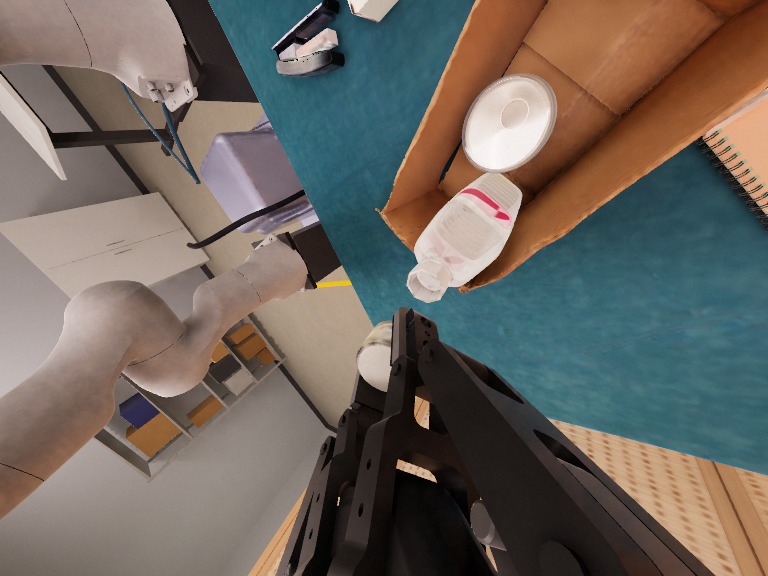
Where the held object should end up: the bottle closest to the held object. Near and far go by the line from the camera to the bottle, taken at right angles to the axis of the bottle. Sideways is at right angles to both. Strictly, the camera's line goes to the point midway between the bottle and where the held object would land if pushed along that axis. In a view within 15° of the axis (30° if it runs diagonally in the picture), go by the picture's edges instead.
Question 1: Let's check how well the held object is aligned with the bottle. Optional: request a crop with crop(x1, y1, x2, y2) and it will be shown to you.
crop(290, 220, 470, 400)
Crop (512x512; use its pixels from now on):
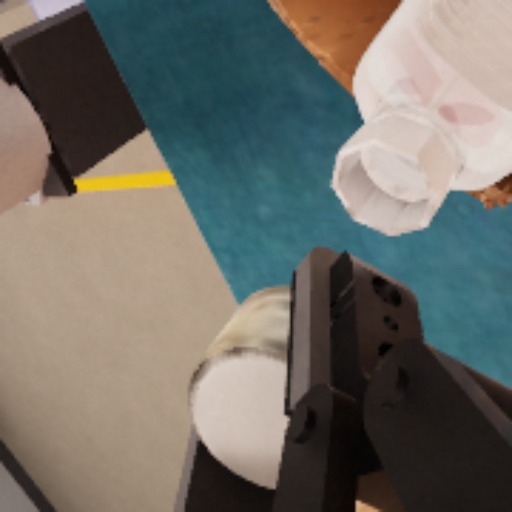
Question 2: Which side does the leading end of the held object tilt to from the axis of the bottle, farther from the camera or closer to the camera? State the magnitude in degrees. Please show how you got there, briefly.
If it were straight, the held object would be seen about 56° from end-on
It's seen about 39° from end-on
Its tail end leans 56 - 39 = 17° closer to the camera, so its leading end points farther from the camera
Final answer: Farther, 17°
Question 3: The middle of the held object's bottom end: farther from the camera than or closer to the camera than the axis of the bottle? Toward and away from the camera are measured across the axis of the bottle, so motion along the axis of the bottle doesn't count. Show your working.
Leading end at (300, 355), bottle at (381, 189)
Gap along the axis ≈ 39.2 mm
Pushed straight on, it lands at (377, 245)
Its miss has a component of 47.8 px farther from the camera
Scale that way ≈ 3.09 px/mm
Offset = 47.8 / 3.09 = 15.5 mm
Final answer: Farther
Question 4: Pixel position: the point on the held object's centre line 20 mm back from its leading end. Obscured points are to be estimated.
(266, 418)
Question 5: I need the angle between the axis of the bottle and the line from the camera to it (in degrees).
41°
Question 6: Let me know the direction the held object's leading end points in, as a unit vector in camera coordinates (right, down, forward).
[0.35, -0.34, 0.87]
